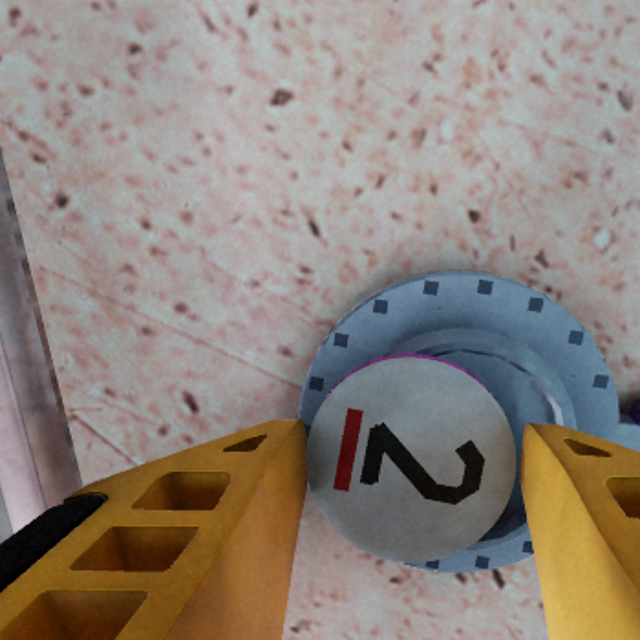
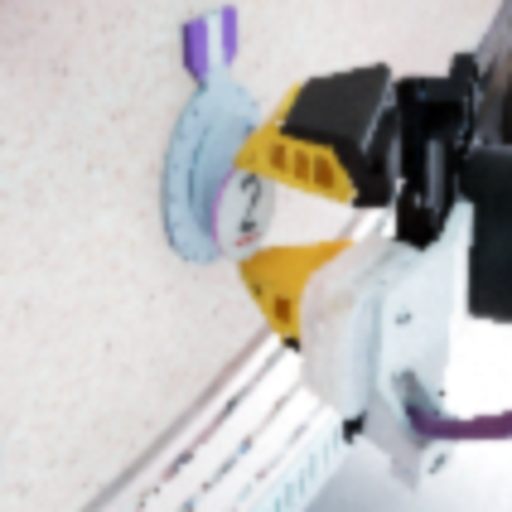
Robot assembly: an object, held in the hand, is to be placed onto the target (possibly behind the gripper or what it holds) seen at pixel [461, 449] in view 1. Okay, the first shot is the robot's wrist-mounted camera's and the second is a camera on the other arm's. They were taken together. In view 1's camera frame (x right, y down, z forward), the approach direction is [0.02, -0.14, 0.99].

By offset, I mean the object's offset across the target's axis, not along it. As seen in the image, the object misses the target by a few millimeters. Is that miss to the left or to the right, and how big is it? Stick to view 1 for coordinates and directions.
To the left, 10.4 mm
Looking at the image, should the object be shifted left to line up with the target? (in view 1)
No
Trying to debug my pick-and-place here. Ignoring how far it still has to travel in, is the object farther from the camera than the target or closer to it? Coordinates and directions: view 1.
Closer
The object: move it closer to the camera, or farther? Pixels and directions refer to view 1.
Farther
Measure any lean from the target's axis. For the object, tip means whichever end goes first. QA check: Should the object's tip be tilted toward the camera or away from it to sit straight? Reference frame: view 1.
The tip should be tilted 5° toward the camera.
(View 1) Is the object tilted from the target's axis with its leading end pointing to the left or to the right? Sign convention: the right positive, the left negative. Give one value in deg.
0
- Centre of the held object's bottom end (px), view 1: (410,453)
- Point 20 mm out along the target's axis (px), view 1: (476,516)
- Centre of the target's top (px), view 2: (234,177)
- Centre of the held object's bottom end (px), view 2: (242,207)
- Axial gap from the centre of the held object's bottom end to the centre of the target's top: 5.1 mm
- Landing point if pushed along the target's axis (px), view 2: (233,204)
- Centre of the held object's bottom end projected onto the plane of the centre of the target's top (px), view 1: (409,439)
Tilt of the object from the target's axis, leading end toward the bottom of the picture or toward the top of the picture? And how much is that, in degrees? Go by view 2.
Up, 3°
